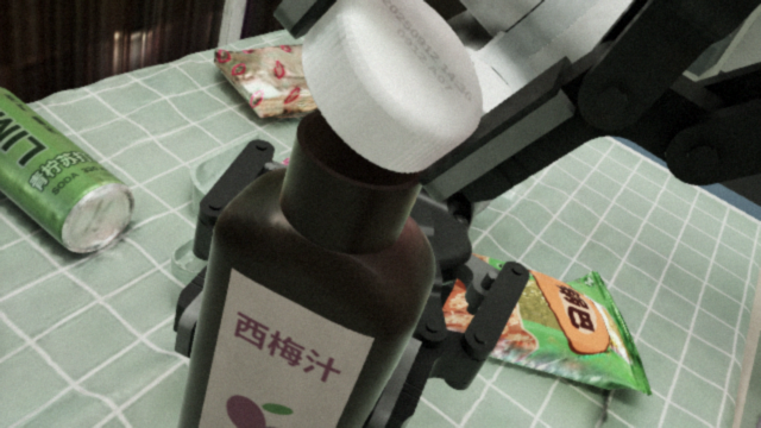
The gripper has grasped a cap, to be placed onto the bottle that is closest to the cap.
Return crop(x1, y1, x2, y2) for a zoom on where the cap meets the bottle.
crop(220, 0, 500, 280)
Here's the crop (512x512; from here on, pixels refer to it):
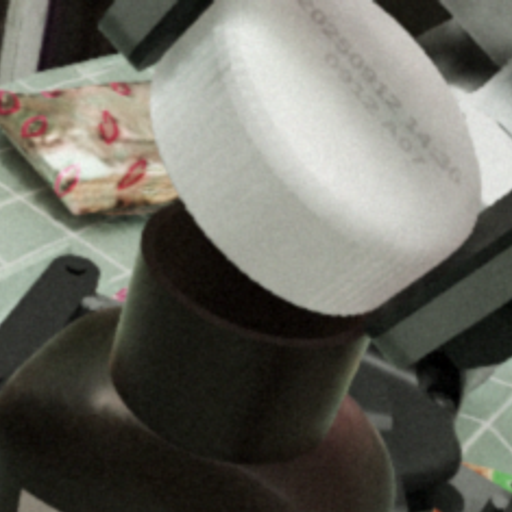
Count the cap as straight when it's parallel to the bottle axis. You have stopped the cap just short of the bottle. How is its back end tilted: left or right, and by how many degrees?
Right, 25°
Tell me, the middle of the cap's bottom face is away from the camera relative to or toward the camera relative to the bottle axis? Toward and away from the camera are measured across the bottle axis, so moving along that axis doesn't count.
Toward
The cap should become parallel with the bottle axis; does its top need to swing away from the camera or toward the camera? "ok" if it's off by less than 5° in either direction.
Away
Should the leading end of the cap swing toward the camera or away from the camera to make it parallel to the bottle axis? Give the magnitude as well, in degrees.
Toward, 11°
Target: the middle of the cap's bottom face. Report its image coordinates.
[285, 172]
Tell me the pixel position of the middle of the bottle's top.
[264, 266]
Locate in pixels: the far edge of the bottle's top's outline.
[284, 207]
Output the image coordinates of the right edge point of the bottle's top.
[384, 307]
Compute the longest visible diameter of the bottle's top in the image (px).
251 px
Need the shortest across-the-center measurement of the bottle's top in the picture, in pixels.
134 px
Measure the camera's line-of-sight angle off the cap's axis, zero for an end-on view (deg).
56°
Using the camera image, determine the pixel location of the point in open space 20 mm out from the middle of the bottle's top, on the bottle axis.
[308, 139]
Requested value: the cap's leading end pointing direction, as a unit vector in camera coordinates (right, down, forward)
[-0.64, 0.43, 0.64]
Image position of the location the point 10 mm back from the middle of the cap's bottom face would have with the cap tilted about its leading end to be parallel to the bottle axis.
[308, 102]
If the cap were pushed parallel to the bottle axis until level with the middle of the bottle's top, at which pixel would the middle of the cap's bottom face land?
[252, 272]
